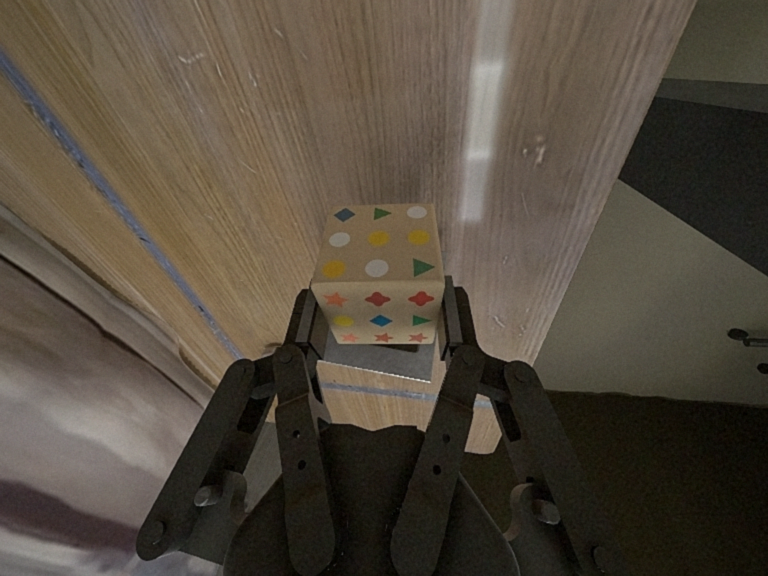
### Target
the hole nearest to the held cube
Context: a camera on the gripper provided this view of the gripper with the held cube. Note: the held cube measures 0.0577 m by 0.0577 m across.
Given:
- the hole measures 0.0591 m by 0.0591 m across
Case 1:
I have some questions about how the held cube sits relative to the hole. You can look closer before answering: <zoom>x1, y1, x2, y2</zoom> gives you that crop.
<zoom>260, 200, 490, 430</zoom>
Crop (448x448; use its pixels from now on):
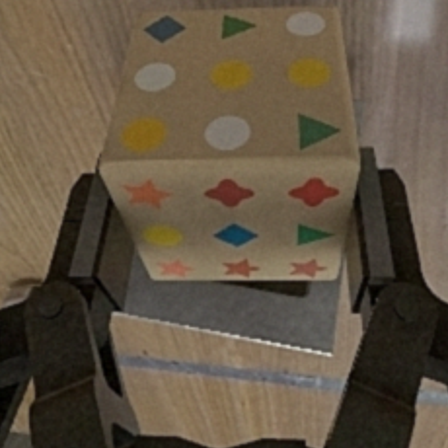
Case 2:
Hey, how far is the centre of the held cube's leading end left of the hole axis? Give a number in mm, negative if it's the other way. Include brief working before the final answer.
Leading end at (245,203), hole at (245,209)
Gap along the axis ≈ 28.7 mm
Pushed straight in, it lands at (246,216)
Its miss has a component of 0.6 px right
Scale that way ≈ 2.54 px/mm
Offset = 0.6 / 2.54 = 0.2 mm
Answer: -0.2
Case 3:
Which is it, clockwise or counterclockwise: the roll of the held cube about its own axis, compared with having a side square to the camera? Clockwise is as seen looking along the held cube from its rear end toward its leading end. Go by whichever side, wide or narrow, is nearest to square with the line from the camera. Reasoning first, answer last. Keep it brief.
Across its leading end, its midline runs from (162,204) to (330,202)
Square to the camera, that would run from (161,212) to (328,194)
So it's rolled about 7° clockwise
Answer: Clockwise
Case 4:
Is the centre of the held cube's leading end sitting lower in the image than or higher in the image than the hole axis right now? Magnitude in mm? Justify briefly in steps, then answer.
Leading end at (245,203), hole at (245,209)
Gap along the axis ≈ 28.7 mm
Pushed straight in, it lands at (246,216)
Its miss has a component of 7.3 px down in the image
Scale that way ≈ 2.51 px/mm
Offset = 7.3 / 2.51 = 2.9 mm
Answer: Lower, 2.9 mm
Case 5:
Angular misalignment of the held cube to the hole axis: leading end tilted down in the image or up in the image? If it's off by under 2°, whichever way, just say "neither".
Down
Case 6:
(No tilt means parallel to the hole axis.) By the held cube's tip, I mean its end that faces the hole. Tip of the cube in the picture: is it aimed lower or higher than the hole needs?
lower
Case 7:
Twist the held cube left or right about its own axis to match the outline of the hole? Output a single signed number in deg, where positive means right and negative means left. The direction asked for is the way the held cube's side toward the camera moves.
-10
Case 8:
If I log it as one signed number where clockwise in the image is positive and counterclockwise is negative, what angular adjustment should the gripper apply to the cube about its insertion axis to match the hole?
10°
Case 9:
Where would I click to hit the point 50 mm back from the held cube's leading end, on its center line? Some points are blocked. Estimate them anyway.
(233,97)
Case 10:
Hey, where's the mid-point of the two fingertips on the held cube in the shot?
(236,175)
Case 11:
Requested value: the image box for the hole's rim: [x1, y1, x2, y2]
[156, 127, 330, 299]
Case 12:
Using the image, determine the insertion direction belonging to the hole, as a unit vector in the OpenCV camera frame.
[0.02, 0.24, 0.97]
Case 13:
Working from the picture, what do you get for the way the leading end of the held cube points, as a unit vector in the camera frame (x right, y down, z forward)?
[0.07, 0.60, 0.80]
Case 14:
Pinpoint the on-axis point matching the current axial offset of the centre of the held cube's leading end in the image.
(244,195)
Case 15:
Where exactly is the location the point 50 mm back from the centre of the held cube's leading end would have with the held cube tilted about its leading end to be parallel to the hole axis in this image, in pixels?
(241,166)
